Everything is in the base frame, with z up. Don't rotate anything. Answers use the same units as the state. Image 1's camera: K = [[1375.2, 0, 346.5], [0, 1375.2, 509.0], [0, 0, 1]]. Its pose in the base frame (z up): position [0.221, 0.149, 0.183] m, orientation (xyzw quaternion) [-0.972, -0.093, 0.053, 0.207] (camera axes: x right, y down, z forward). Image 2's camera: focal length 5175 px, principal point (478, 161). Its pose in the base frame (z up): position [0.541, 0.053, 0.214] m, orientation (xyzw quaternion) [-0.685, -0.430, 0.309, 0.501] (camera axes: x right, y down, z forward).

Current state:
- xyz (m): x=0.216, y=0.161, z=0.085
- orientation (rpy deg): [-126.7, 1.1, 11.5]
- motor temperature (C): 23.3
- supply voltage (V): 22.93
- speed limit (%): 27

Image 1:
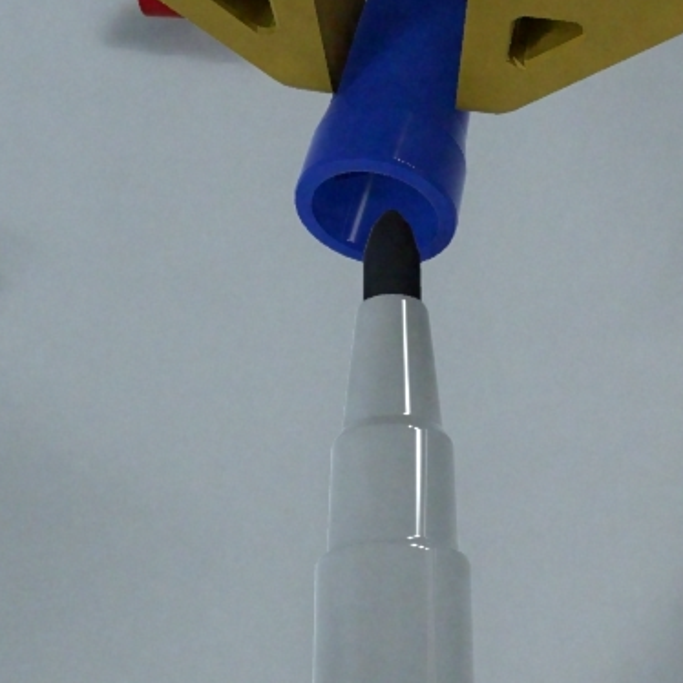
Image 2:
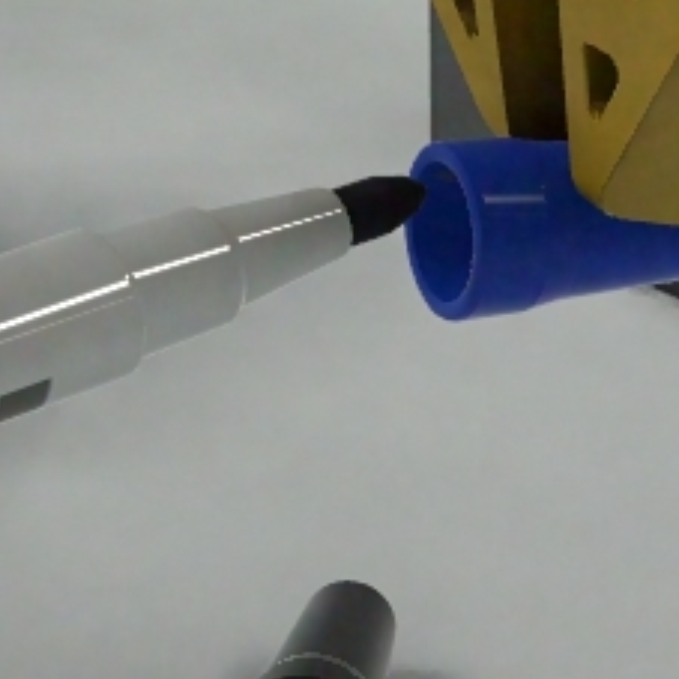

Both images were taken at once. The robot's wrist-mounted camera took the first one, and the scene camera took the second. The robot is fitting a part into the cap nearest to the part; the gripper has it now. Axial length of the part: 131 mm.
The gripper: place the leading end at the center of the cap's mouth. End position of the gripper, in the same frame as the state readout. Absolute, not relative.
x=0.214, y=0.164, z=0.081
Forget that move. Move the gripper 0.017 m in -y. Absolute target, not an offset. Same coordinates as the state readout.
x=0.216, y=0.144, z=0.085
